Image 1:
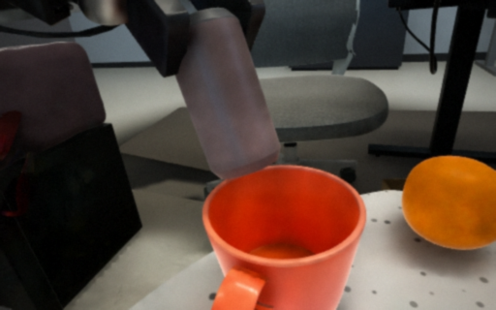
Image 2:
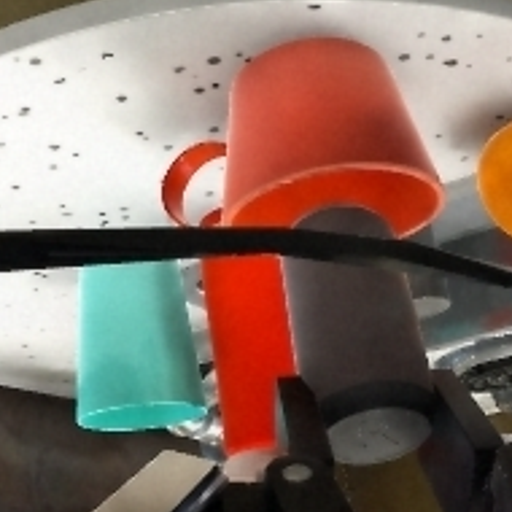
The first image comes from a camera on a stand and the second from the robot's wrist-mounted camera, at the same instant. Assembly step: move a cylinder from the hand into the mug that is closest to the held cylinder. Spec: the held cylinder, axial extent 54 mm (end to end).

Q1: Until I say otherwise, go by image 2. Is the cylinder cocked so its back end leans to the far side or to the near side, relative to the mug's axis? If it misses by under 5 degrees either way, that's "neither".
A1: near side
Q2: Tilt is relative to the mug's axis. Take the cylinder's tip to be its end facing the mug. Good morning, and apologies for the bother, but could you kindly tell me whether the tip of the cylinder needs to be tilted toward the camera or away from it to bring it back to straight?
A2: Toward
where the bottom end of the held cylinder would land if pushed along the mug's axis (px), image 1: [251, 192]
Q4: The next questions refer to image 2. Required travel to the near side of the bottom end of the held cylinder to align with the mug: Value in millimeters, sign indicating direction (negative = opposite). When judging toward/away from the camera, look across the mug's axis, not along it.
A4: -14.1
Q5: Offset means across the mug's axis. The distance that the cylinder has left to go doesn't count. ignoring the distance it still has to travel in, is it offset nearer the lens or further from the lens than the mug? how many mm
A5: nearer the lens, 14.1 mm
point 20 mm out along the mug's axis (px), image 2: [347, 290]
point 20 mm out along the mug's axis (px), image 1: [280, 154]
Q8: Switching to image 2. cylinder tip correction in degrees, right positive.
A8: 2
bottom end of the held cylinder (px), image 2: [335, 237]
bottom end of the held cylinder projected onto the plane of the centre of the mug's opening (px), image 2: [328, 194]
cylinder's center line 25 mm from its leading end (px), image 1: [226, 103]
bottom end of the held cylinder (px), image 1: [249, 167]
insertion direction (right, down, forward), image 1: [0.08, 0.90, 0.43]
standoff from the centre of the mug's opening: 11.2 mm
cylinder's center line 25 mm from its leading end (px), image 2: [352, 320]
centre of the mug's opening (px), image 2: [334, 216]
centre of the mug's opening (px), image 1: [281, 203]
